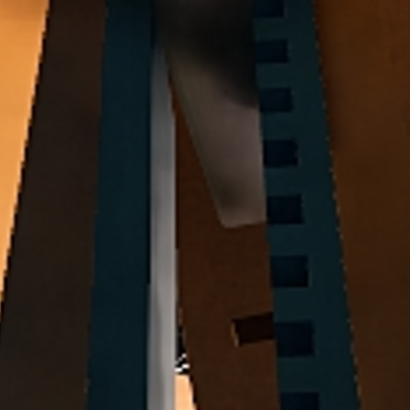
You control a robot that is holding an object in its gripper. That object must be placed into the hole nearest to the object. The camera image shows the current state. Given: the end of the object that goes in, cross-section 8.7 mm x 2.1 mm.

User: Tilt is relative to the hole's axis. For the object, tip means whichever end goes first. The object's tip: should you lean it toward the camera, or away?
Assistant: away
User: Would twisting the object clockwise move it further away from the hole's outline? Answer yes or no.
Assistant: Yes
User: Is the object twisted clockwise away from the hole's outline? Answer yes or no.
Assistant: Yes
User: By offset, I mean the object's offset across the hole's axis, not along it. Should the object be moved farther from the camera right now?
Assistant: No
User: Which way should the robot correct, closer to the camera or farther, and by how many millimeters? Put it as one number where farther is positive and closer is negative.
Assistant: -1.0 mm
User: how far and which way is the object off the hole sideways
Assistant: 0.7 mm left
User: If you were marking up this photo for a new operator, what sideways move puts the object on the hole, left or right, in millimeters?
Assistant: Right, 0.7 mm
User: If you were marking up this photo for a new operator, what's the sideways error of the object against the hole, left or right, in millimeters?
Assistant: Left, 0.7 mm
